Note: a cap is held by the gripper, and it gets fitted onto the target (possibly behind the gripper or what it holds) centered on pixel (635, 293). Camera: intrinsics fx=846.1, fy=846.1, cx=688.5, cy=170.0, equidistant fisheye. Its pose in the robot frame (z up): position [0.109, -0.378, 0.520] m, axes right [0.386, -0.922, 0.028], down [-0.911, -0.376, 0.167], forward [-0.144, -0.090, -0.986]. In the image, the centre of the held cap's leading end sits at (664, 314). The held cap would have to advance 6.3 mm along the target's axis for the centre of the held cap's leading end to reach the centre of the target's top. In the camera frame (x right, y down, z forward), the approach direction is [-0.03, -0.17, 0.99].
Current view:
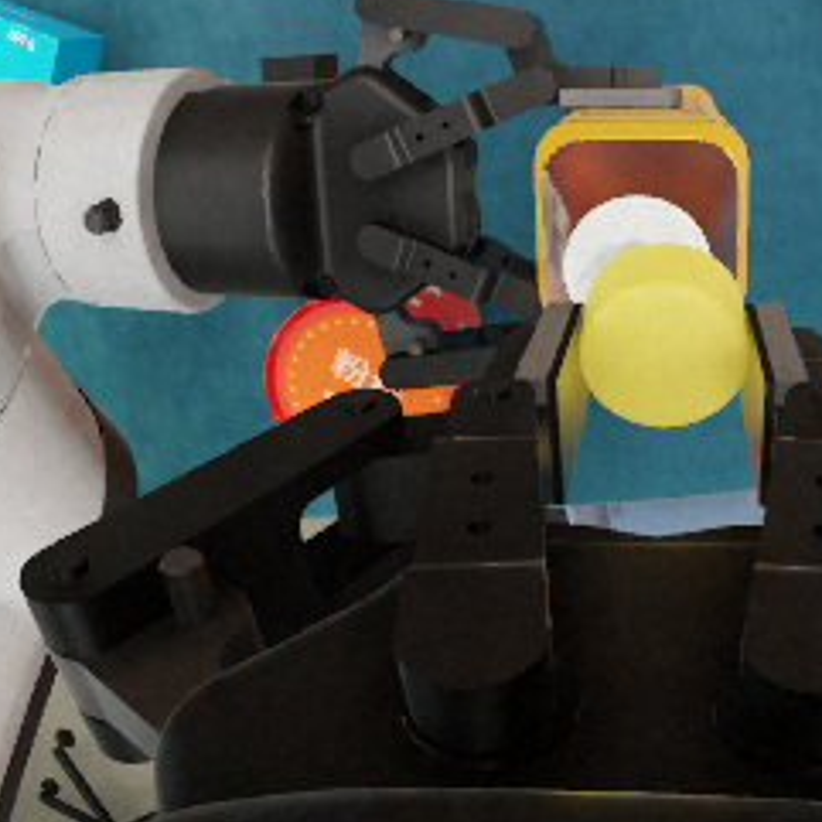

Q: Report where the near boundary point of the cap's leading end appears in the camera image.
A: (668, 241)
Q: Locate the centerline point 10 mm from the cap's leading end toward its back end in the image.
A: (664, 340)
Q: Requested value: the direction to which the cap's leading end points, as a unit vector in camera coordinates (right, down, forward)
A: [-0.03, -0.32, 0.95]
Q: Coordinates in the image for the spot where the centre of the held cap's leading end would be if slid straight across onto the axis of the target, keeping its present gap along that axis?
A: (634, 303)
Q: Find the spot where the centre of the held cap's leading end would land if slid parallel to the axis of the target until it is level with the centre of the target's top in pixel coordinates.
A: (664, 304)
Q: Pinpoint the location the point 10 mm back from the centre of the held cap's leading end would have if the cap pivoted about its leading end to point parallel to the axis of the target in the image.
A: (664, 332)
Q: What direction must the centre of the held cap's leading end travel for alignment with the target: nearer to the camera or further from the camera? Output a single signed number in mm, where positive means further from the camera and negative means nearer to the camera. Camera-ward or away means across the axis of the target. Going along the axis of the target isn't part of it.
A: -2.0
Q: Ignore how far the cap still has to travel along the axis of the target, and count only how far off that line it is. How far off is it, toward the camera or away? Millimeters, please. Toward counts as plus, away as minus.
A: -2.0 mm
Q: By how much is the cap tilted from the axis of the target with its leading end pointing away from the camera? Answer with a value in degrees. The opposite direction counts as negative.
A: -9.1
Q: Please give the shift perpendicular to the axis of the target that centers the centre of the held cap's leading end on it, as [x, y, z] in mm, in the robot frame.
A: [-0.1, 6.2, 0.0]
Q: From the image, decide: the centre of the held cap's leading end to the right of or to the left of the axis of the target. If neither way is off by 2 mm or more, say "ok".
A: right
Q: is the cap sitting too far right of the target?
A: yes
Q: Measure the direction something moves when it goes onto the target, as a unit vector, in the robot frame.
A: [0.00, 0.00, -1.00]
